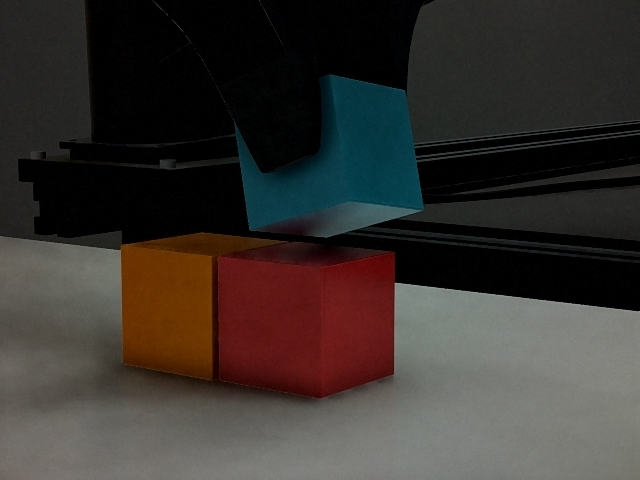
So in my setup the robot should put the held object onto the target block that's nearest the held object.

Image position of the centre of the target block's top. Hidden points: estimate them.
[307, 253]

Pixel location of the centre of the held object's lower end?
[337, 220]

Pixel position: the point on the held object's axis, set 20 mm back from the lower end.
[328, 159]

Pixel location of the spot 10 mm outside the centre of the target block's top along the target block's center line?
[307, 221]

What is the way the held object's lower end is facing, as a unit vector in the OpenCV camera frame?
[0.14, 0.97, -0.17]

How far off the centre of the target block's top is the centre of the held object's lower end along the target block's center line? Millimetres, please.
10 mm

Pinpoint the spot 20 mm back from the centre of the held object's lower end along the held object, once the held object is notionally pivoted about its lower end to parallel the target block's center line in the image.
[337, 156]

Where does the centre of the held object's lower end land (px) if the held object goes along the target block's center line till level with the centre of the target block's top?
[337, 252]

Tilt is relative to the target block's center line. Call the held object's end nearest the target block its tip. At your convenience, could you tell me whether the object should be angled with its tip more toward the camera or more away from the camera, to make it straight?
Away

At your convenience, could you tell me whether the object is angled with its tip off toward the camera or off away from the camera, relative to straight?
Toward

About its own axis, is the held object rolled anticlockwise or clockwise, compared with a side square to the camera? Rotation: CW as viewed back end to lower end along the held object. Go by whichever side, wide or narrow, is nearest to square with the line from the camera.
Clockwise

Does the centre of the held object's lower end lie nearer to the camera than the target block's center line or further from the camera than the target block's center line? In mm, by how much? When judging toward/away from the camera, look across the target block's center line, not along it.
Further, 2 mm

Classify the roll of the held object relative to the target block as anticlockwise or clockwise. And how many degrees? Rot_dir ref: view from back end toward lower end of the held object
0°

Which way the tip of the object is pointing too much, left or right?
It points too much to the right.

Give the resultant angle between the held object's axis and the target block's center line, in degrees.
20°
